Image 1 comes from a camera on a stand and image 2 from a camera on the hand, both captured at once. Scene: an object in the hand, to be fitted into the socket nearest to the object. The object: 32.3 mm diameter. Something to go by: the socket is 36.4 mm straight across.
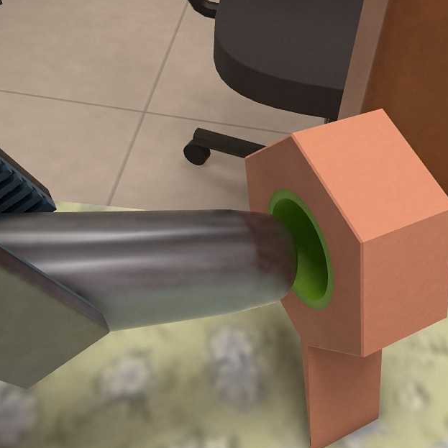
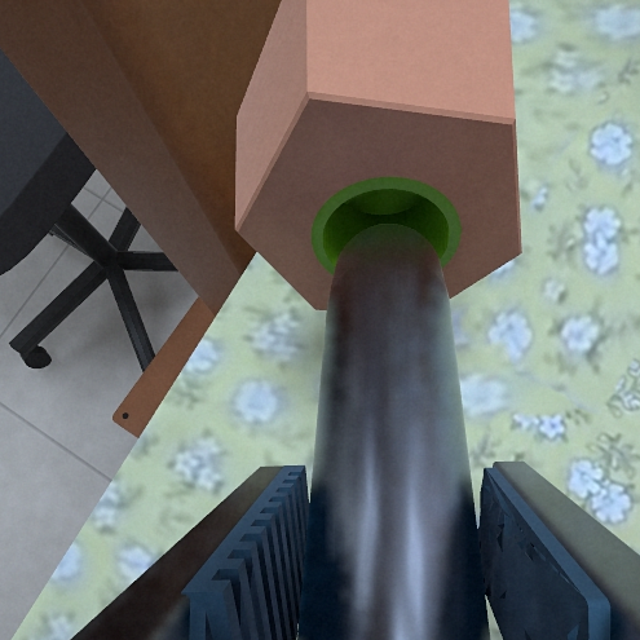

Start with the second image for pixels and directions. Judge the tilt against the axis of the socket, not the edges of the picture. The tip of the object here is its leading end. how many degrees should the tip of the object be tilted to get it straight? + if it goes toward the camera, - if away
+21°

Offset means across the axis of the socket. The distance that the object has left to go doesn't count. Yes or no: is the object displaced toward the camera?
Yes

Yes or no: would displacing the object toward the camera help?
No
